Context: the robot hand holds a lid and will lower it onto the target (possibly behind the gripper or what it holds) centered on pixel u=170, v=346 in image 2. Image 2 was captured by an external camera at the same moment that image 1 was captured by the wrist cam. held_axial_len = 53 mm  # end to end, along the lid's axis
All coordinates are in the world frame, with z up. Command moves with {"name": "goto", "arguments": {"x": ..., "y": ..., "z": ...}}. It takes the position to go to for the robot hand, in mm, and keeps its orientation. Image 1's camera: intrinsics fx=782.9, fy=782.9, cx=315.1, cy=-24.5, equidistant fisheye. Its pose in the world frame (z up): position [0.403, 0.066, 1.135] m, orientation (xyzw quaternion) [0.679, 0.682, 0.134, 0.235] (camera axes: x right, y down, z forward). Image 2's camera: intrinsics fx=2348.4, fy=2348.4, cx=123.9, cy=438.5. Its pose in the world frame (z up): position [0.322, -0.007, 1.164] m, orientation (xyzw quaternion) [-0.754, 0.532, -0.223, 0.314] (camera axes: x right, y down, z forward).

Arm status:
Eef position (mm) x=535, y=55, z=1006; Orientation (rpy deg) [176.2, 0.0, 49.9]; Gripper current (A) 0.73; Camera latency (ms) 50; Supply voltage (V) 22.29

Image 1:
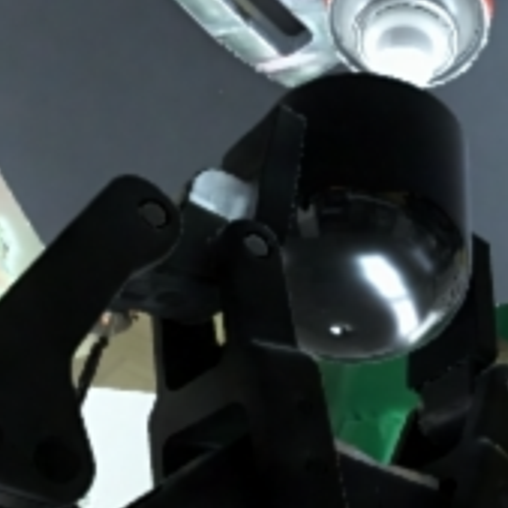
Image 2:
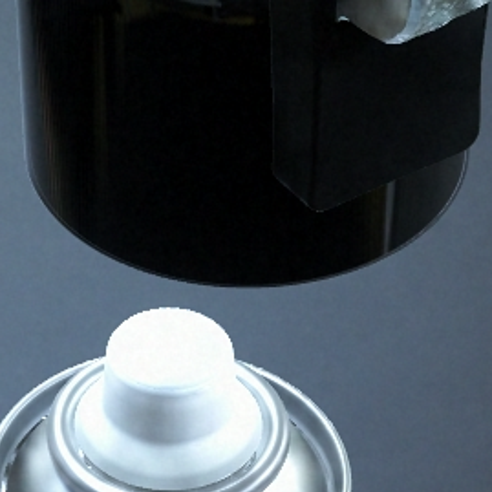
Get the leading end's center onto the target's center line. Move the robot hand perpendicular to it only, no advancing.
{"name": "goto", "arguments": {"x": 533, "y": 63, "z": 1006}}
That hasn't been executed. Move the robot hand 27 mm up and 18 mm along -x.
{"name": "goto", "arguments": {"x": 517, "y": 55, "z": 1033}}
